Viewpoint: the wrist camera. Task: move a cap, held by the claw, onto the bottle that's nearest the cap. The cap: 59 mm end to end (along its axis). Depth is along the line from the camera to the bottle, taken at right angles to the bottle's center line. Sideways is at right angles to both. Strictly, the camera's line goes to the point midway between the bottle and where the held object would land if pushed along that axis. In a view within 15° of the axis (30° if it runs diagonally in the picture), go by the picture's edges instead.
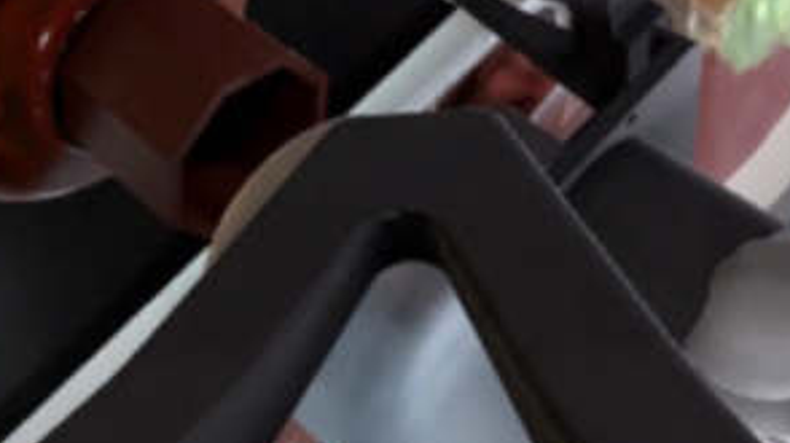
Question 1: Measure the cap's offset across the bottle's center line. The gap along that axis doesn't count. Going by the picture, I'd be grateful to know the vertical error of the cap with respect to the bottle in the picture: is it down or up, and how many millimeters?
Down, 3 mm
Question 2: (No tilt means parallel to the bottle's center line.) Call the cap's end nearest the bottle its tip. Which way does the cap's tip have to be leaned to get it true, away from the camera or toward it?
Toward
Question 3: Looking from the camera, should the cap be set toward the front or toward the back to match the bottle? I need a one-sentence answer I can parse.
It should be set toward the front.
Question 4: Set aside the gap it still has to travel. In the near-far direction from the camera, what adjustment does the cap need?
Move it nearer the camera.
